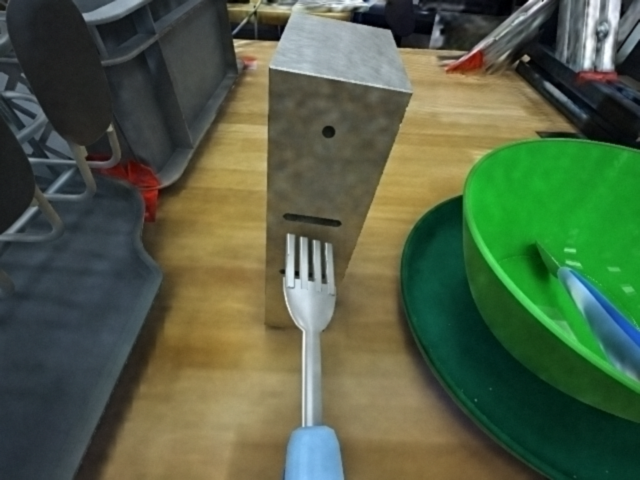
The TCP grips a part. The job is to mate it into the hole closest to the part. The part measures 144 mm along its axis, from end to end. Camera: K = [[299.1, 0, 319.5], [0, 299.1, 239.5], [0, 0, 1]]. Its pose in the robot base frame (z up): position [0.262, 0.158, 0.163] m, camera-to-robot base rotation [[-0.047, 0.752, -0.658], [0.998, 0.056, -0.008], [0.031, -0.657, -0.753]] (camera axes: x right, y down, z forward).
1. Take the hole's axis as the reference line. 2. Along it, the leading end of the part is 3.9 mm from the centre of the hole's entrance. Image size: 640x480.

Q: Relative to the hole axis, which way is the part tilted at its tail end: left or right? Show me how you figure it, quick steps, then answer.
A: Leading end at [309, 238]
50 mm back along its center line: [312, 400]
If it were straight, that would be at [295, 394]
The difference has a component of 17.7 px right
At about 3.97 px/mm, that's 17.7 / 3.97 = 4.5 mm
Its tail end leans asin(4.5 / 50) = 5° that way, so its leading end points left
Answer: right

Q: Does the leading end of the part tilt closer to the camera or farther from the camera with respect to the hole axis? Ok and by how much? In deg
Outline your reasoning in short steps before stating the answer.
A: If it were straight, the part would be seen about 49° from end-on
It's seen about 59° from end-on
Its tail end leans 59 - 49 = 10° farther from the camera, so its leading end points closer to the camera
Answer: closer, 10°

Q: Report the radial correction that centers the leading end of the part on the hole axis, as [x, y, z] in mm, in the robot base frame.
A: [0.0, 0.6, 5.4]

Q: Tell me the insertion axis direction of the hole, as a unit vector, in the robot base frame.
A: [-1.00, 0.00, 0.00]

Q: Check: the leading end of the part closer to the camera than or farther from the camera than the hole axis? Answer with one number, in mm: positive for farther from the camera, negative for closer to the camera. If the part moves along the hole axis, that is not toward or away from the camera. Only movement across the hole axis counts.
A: +5.4

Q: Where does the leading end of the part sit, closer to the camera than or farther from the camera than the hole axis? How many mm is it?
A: farther, 5.4 mm

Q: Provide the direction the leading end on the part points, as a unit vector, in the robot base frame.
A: [-0.98, -0.08, 0.17]

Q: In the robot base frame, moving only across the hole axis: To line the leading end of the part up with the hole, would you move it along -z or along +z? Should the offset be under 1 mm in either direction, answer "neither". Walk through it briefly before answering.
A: Move right ≈ 0.3 mm, along [0.00, 1.00, -0.05]
Move farther from the camera ≈ -5.4 mm, along [0.00, -0.05, -1.00]
z: 0.3 × -0.05 + -5.4 × -1.0 = 5.4 mm
Answer: +z

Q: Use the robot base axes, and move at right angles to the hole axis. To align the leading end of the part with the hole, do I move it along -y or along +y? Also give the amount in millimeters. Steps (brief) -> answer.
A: Move right ≈ 0.3 mm, along [0.00, 1.00, -0.05]
Move farther from the camera ≈ -5.4 mm, along [0.00, -0.05, -1.00]
y: 0.3 × 1.0 + -5.4 × -0.05 = 0.6 mm
Answer: +y, 0.6 mm
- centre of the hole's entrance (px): [312, 220]
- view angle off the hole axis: 45°
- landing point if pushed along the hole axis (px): [310, 230]
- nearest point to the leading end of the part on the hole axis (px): [311, 228]
